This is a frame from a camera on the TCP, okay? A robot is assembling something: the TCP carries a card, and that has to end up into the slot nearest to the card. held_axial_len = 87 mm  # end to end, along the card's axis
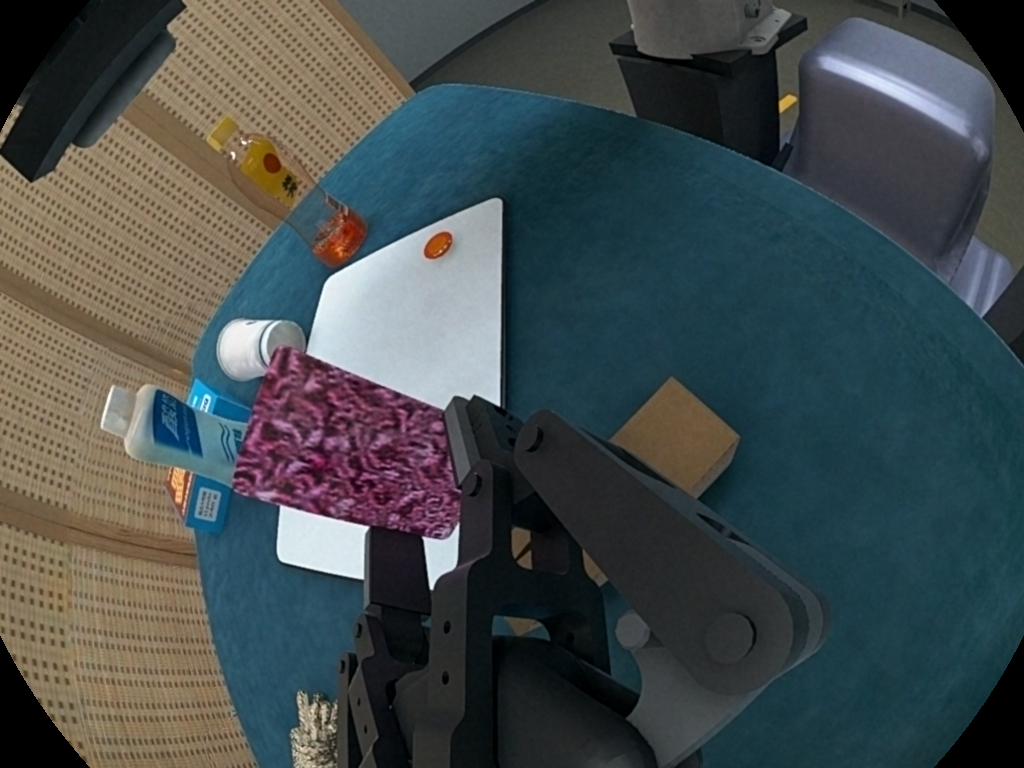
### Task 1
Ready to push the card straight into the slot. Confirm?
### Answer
Not yet. Swing the card's tail end 23° toward the camera, pivoting on its leading end. Shift the card 2 mm down in the image and 28 mm toward the camera. Then guide it straight in.

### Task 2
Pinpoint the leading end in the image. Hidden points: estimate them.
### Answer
x=482, y=493

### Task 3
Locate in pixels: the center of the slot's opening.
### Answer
x=561, y=515

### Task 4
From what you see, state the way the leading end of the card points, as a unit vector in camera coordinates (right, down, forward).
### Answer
[0.75, 0.35, 0.57]

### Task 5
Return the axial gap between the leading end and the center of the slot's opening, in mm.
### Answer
14 mm

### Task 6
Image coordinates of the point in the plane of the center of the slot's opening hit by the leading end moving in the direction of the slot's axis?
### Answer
x=499, y=497
